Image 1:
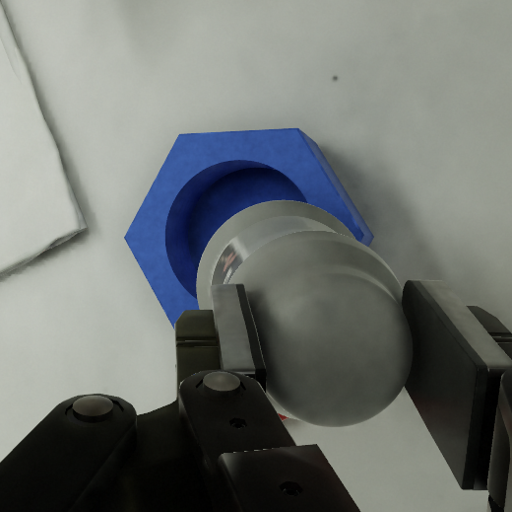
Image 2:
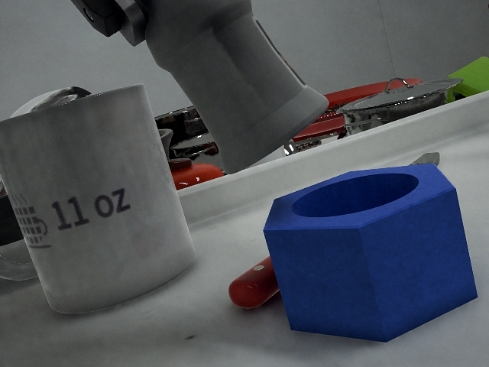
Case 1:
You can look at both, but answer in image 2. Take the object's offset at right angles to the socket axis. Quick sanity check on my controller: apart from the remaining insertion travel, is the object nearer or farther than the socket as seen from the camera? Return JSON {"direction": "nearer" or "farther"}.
{"direction": "farther"}
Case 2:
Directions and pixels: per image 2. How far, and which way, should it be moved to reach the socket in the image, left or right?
21 mm right
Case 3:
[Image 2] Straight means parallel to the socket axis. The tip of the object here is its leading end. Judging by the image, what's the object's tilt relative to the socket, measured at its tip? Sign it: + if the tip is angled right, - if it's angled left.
20°
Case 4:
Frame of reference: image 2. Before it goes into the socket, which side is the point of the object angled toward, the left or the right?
It's angled toward the right.
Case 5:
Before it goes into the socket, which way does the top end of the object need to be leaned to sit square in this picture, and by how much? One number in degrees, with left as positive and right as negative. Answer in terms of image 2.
-20°
